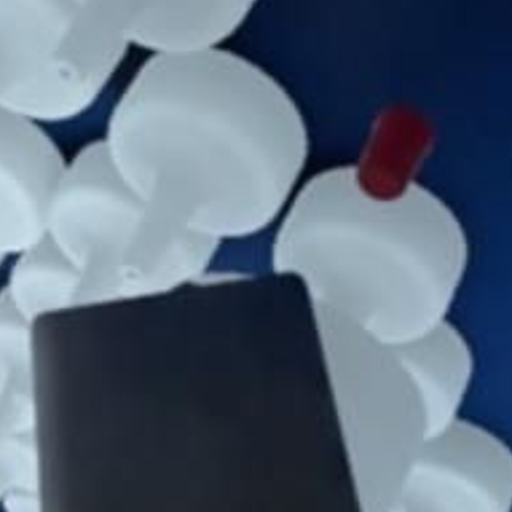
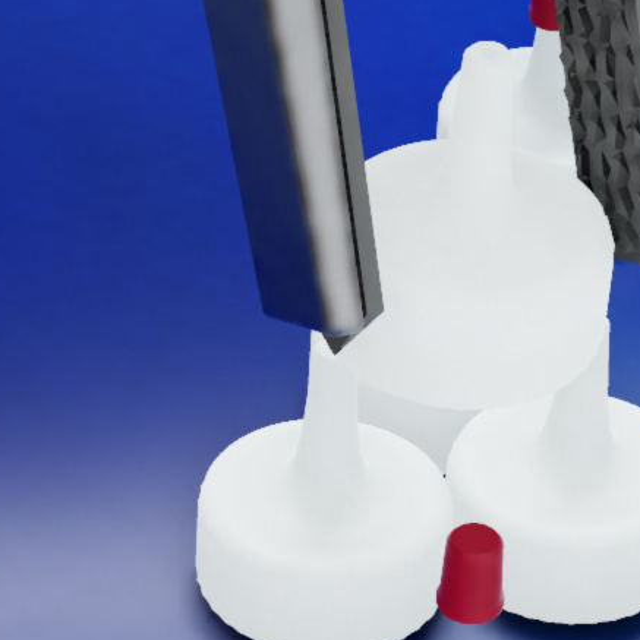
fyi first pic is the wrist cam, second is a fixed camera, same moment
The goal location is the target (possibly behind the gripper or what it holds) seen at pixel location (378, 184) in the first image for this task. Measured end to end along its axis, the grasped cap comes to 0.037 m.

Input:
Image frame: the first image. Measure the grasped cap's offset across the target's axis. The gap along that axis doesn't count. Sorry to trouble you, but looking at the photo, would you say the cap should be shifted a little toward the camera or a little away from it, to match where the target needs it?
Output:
away
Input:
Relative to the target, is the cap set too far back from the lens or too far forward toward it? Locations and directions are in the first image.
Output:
Too far forward toward the lens, 4.0 mm.
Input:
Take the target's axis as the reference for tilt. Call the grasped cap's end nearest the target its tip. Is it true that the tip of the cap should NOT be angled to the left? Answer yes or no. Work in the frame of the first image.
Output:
no
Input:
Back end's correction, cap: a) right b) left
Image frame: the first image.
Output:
a
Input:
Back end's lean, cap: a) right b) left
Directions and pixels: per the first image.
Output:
b
